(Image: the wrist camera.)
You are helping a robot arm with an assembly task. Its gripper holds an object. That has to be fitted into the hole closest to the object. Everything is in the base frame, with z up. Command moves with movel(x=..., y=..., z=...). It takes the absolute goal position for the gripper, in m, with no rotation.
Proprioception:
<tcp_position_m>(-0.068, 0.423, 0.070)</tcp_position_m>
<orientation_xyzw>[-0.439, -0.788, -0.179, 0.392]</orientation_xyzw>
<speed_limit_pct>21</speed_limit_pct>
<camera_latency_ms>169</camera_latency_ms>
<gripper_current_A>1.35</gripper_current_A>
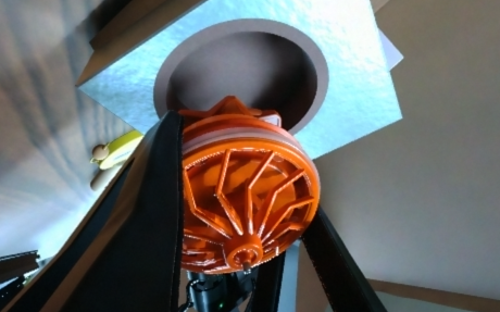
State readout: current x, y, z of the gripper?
(-0.068, 0.423, 0.070)
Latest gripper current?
1.35 A
